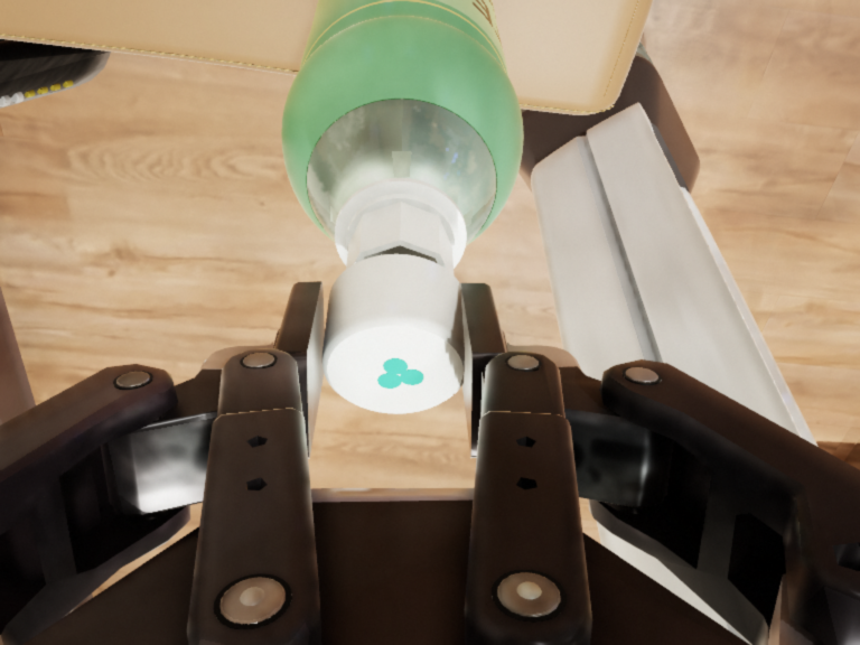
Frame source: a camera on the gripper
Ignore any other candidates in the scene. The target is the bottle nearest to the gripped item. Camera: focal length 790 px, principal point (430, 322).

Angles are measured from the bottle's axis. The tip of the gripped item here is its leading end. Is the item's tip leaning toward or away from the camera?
It's leaning toward the camera.
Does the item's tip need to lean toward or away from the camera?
It needs to lean away from the camera.
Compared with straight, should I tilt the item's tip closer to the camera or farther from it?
Farther from the camera.
